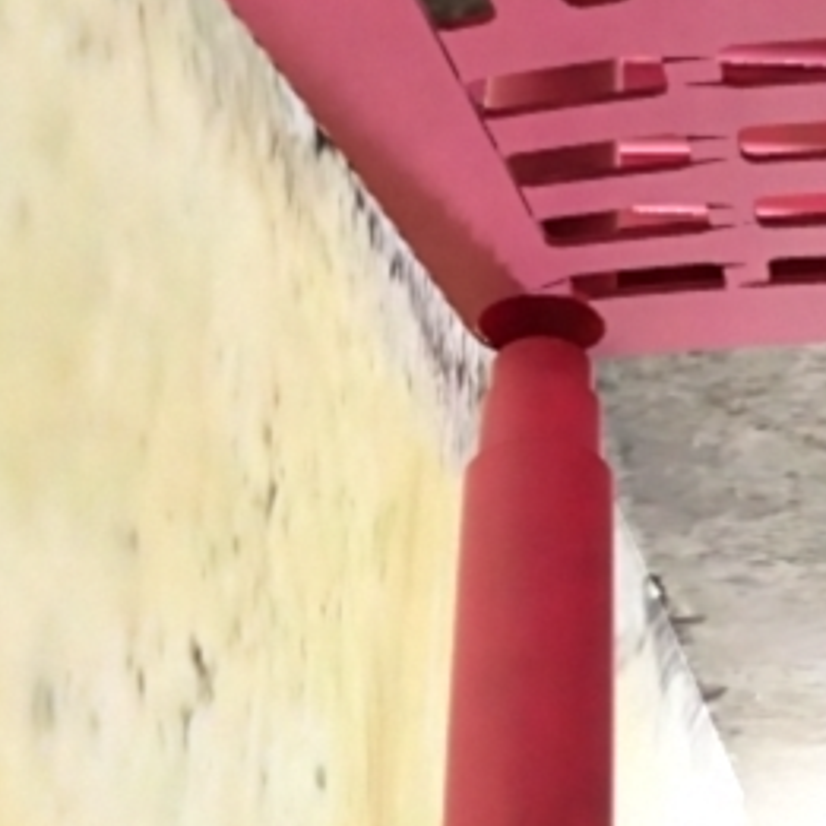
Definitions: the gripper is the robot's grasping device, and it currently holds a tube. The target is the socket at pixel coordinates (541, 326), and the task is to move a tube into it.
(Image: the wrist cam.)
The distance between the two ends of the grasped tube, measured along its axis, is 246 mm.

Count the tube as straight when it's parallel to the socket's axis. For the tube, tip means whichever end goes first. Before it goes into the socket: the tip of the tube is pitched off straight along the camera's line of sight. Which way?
Away from the lens
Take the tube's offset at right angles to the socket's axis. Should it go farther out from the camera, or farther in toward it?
Farther in toward the camera, 11.0 mm.
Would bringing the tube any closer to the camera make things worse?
No
